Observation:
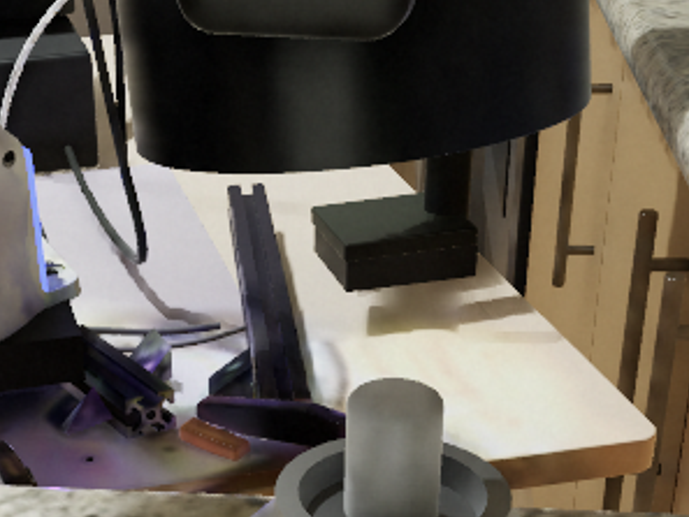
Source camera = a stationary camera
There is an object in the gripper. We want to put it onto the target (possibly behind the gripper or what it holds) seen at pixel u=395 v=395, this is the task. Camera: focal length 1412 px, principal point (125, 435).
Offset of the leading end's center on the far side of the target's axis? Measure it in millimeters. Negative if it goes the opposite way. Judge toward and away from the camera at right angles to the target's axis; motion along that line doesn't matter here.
4.1
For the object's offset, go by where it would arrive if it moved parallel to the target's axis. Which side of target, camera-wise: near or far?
Far.
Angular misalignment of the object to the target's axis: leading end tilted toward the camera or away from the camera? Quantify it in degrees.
Toward, 6°
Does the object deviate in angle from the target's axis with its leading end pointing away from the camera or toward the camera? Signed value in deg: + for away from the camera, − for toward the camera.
-6
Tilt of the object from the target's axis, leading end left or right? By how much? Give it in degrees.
Right, 6°
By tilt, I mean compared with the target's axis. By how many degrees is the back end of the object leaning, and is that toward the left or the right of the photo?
6°, toward the left.
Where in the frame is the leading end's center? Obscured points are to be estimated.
(356, 119)
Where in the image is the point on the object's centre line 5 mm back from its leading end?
(353, 76)
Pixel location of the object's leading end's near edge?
(348, 170)
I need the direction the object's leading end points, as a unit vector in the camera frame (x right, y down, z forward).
[0.14, 0.92, 0.38]
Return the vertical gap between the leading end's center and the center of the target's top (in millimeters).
33.6 mm
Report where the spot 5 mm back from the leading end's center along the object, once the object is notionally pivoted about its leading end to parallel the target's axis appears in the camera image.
(357, 76)
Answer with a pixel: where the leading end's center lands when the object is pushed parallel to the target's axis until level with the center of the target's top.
(351, 379)
